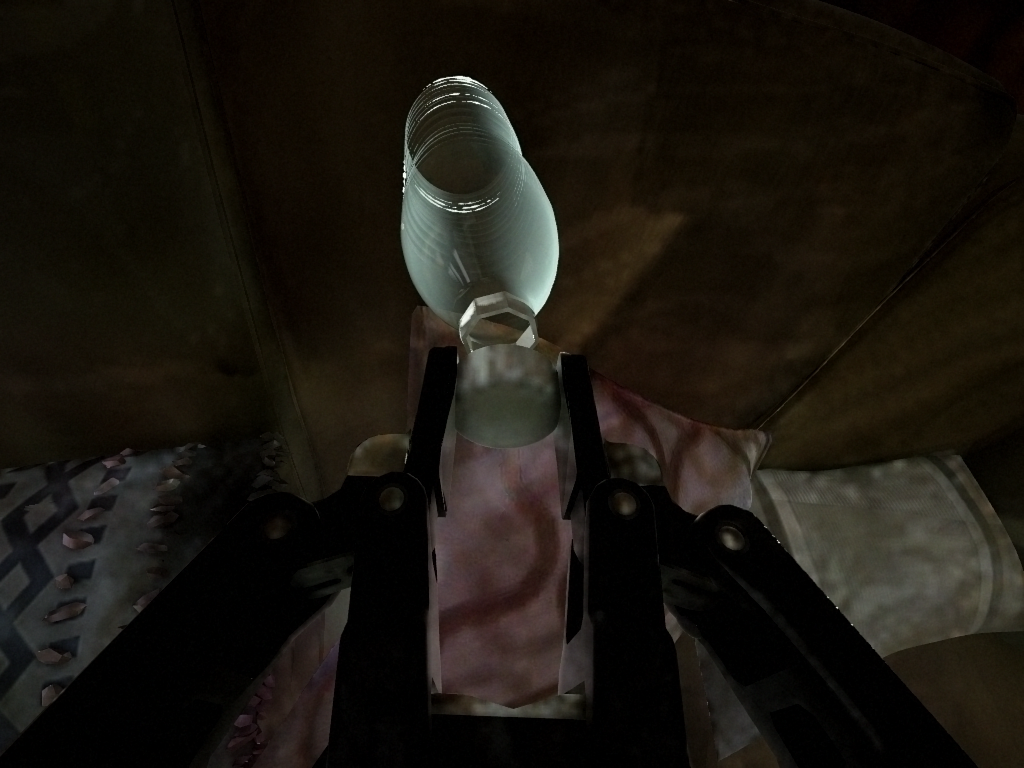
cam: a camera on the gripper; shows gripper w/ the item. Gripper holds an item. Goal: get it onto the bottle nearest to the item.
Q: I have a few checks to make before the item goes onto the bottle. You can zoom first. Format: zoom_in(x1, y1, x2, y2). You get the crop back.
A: zoom_in(410, 260, 610, 460)
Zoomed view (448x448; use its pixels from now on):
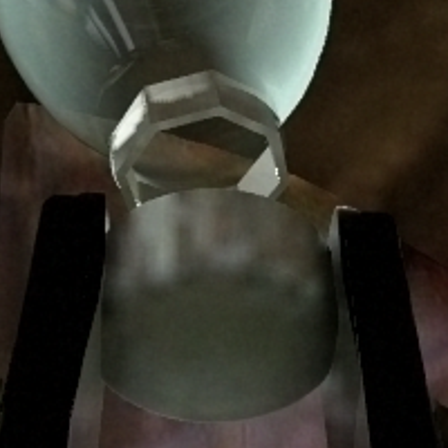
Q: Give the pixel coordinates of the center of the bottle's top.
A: (204, 179)
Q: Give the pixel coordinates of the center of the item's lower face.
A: (213, 278)
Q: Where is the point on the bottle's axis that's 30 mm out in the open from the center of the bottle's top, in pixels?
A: (237, 347)
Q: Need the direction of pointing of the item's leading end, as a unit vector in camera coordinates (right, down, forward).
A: [-0.01, -0.73, 0.69]
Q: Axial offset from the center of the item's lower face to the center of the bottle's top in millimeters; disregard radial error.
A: 21 mm
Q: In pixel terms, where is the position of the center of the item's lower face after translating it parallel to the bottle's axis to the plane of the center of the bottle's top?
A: (192, 169)
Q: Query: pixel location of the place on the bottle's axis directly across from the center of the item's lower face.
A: (225, 288)
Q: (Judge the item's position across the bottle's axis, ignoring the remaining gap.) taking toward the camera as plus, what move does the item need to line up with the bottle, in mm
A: -2 mm
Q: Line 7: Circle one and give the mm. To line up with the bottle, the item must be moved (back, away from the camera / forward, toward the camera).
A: Back, away from the camera, 2 mm
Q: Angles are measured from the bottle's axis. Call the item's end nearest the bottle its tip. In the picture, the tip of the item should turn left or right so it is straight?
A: left
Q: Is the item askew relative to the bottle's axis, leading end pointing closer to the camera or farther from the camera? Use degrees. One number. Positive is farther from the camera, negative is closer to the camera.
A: 1
